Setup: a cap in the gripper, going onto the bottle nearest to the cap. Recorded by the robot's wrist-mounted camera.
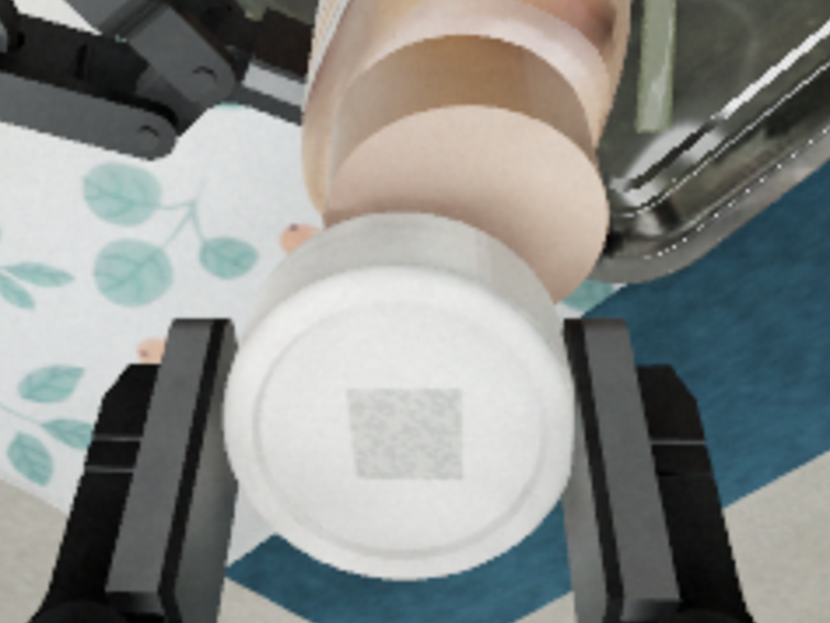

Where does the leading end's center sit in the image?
[403, 361]
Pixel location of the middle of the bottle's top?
[465, 227]
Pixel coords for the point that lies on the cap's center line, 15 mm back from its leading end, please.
[399, 422]
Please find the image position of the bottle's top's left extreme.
[322, 230]
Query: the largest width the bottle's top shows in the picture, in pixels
284 px
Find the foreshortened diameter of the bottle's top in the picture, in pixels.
224 px
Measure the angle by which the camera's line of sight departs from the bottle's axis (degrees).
38°
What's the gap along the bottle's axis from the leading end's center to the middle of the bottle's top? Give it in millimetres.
11.2 mm
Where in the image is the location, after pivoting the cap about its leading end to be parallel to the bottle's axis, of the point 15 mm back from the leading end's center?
[402, 452]
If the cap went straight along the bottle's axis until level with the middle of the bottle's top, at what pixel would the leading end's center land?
[403, 303]
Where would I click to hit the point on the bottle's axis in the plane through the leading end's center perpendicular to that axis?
[468, 284]
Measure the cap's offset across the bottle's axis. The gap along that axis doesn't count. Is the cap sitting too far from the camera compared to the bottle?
Yes
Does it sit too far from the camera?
Yes.
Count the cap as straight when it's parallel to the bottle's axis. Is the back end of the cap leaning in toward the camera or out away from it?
toward
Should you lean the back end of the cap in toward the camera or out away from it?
away
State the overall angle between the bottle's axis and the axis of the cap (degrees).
17°
